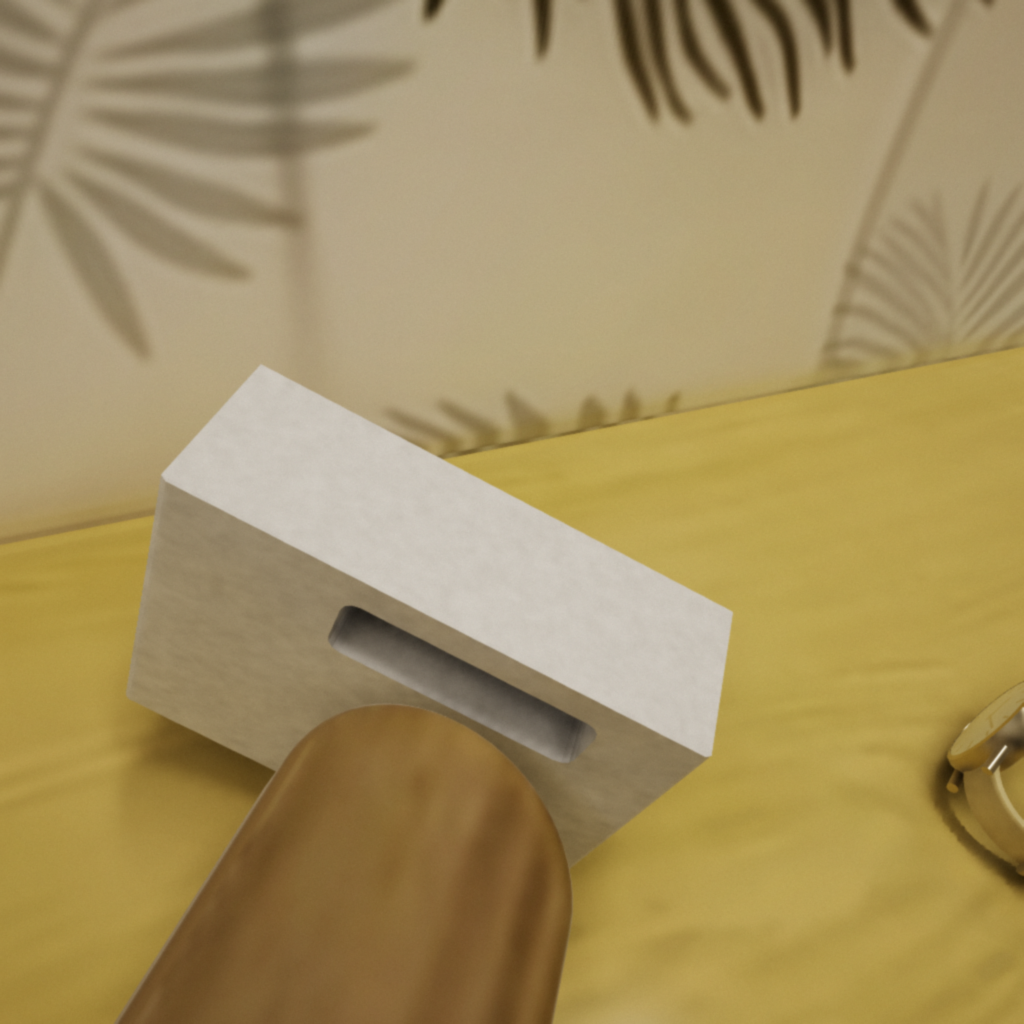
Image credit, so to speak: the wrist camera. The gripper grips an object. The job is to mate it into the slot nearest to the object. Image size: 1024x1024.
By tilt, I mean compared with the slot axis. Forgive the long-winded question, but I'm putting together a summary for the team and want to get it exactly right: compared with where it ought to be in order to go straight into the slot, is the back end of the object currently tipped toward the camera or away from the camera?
Toward
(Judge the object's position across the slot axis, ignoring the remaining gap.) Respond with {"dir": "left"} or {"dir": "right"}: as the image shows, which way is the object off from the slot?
{"dir": "right"}
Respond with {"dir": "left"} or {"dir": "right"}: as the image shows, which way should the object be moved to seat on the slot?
{"dir": "left"}
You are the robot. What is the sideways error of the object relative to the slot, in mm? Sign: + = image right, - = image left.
+4 mm
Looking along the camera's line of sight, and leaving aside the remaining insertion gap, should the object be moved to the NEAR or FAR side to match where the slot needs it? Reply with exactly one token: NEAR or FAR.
NEAR
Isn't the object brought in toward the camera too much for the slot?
No
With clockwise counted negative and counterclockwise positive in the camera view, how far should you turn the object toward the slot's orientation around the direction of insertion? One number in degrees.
+6°
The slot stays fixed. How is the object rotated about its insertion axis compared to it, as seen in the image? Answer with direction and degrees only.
clockwise 6 degrees
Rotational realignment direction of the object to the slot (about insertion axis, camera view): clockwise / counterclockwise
counterclockwise
